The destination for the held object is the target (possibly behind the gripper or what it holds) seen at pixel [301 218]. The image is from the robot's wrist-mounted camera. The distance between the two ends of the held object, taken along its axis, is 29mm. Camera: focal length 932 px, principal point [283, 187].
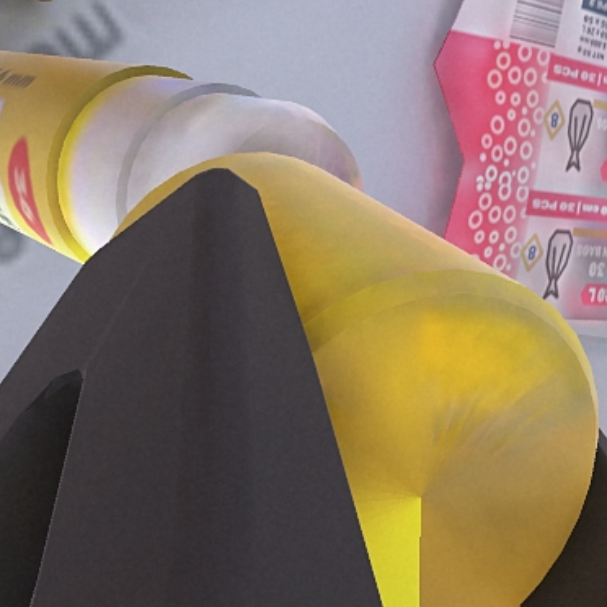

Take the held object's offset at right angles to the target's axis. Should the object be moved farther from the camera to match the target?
Yes
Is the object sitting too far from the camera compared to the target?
No
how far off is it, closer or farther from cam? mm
closer, 5.8 mm
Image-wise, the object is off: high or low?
Low
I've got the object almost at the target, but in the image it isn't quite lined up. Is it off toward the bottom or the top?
bottom
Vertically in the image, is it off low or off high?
Low
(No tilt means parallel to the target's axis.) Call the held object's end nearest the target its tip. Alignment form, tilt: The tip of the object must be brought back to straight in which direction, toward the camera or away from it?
The tip must be brought back 11° toward the camera.
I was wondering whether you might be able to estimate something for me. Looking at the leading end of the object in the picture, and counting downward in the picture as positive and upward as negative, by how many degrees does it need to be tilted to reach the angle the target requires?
+11°
